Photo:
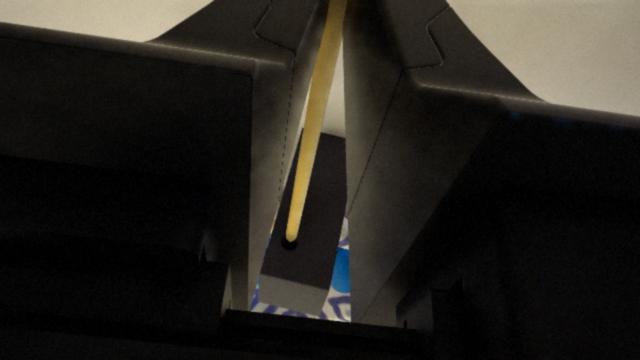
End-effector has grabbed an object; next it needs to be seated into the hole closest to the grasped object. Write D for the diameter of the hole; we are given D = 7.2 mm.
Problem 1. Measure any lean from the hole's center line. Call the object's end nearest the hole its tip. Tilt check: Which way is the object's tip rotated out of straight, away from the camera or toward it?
The tip is rotated 4.8° away from the camera.
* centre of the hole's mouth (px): [289, 242]
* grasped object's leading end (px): [290, 240]
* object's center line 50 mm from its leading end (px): [301, 183]
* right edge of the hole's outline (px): [298, 243]
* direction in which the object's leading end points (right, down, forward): [-0.13, 0.48, 0.87]
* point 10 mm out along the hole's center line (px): [291, 231]
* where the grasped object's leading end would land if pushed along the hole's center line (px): [290, 241]
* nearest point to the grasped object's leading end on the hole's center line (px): [289, 241]
